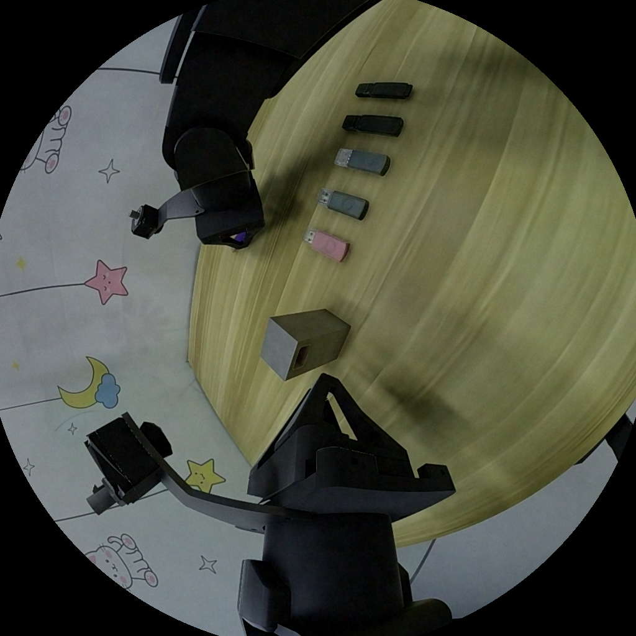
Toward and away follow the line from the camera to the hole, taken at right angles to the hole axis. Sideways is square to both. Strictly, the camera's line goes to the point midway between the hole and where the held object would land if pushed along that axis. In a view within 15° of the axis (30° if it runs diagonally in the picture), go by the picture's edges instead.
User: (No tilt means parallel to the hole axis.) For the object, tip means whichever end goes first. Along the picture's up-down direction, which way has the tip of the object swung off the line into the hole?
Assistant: Upward
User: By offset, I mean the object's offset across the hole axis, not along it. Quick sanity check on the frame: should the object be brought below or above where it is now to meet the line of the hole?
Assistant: Above
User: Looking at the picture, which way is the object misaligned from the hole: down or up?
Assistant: Down
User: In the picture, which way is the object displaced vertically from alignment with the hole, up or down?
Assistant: Down
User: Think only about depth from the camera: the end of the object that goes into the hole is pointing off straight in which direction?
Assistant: Toward the camera
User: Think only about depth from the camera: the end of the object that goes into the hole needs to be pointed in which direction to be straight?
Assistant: Away from the camera
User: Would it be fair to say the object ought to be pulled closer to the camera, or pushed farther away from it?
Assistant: pulled
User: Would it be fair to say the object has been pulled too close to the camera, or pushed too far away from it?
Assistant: pushed
